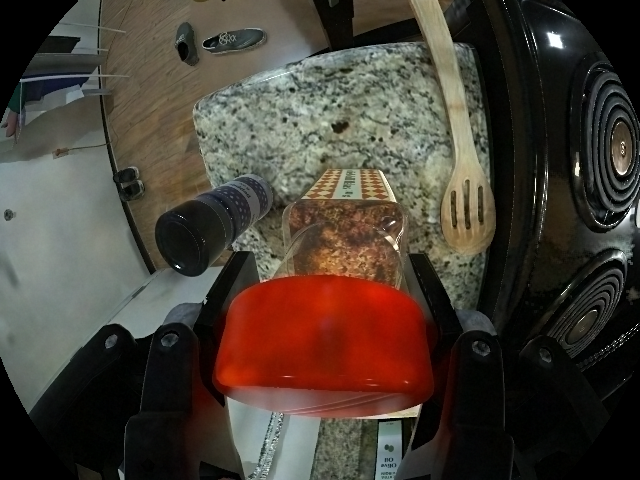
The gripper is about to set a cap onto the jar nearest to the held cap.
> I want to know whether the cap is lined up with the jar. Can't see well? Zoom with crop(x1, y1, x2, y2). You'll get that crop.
crop(220, 170, 490, 440)
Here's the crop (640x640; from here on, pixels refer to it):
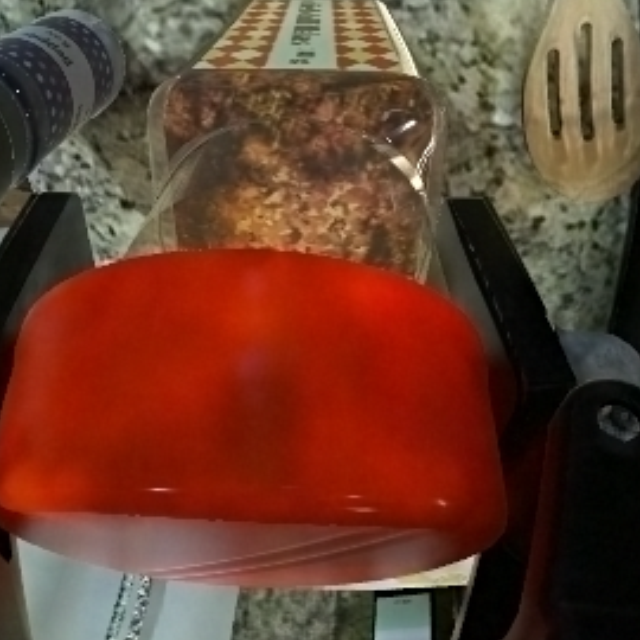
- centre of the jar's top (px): [279, 333]
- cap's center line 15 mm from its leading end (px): [243, 506]
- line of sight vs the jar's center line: 43°
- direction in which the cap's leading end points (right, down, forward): [0.06, -0.66, 0.75]
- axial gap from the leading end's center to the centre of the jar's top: 14.9 mm
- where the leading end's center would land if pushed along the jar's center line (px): [263, 314]
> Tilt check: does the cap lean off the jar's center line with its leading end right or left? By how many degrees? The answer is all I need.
6° left
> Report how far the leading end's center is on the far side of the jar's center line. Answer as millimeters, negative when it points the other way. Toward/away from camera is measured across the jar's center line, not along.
-3.3
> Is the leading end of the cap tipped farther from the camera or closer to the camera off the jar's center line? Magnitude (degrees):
15° closer
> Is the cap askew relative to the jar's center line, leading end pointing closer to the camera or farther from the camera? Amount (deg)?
15° closer
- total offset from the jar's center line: 4.4 mm
